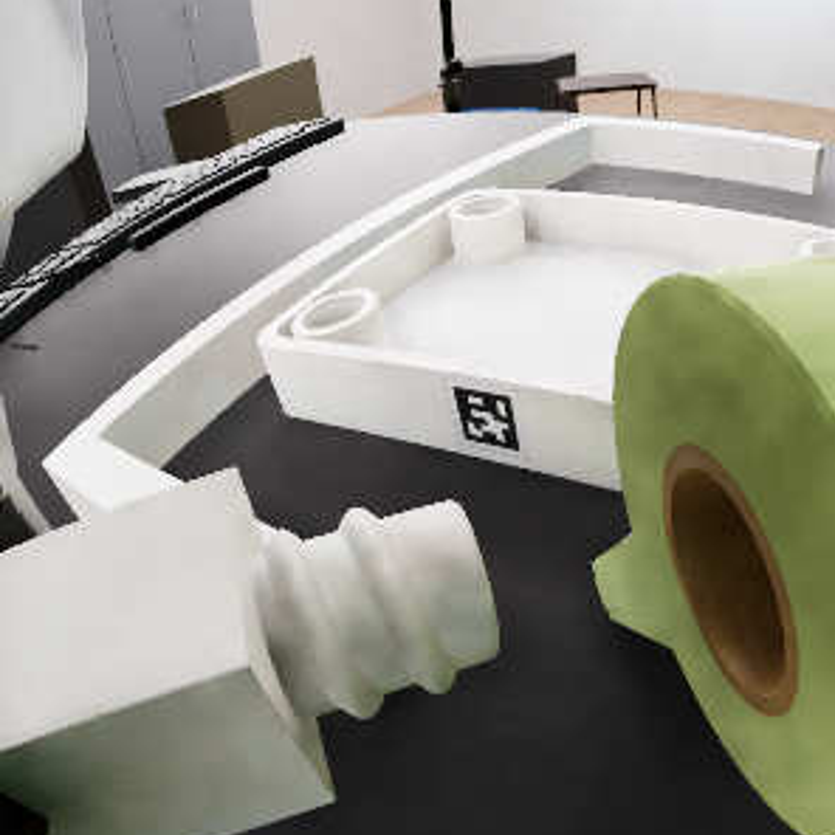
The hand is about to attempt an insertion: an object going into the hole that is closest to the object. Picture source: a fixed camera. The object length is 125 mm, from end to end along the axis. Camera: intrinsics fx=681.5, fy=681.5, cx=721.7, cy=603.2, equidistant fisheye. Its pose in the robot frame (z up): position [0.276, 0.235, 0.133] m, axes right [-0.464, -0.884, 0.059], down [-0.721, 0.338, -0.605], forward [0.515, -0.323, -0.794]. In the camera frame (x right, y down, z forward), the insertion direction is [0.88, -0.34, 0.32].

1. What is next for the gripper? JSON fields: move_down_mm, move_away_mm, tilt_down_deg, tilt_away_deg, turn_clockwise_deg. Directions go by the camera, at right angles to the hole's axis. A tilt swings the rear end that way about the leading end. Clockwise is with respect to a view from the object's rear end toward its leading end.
{"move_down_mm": 10.7, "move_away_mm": -8.8, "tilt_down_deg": 3, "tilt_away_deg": 8, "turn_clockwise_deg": 0}

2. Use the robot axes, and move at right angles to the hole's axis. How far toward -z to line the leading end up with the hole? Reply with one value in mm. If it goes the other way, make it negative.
-0.2

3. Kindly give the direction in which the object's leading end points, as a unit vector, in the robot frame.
[0.04, -0.99, -0.14]

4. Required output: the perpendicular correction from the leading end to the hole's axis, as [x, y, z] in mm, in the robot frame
[-13.8, 0.0, 0.2]
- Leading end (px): (476, 577)
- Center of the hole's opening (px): (721, 583)
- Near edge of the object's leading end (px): (487, 568)
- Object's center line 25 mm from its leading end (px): (285, 636)
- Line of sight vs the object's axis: 82°
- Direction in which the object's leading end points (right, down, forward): [0.85, -0.28, 0.45]
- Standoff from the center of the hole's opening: 26.8 mm
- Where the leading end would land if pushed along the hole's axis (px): (672, 510)
